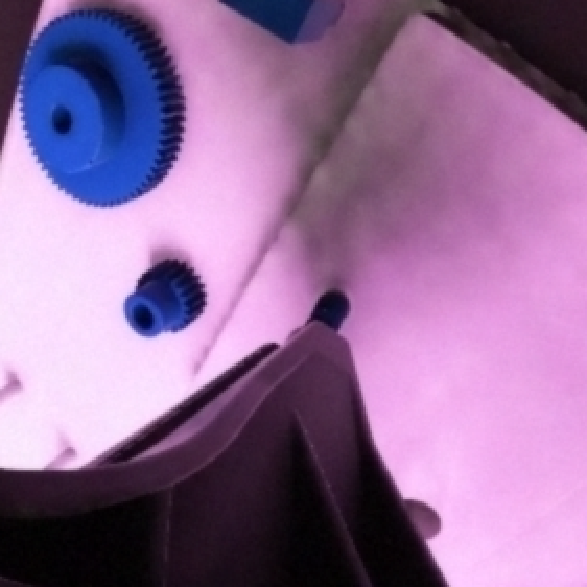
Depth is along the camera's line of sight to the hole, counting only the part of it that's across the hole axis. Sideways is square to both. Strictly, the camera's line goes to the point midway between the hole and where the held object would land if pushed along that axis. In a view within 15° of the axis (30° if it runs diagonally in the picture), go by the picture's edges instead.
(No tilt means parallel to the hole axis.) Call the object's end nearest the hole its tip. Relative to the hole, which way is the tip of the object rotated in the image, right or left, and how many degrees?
Left, 9.1 degrees
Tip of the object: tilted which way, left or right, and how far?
9.1° to the left
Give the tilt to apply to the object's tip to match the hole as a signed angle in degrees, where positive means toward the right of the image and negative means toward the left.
+9.1°
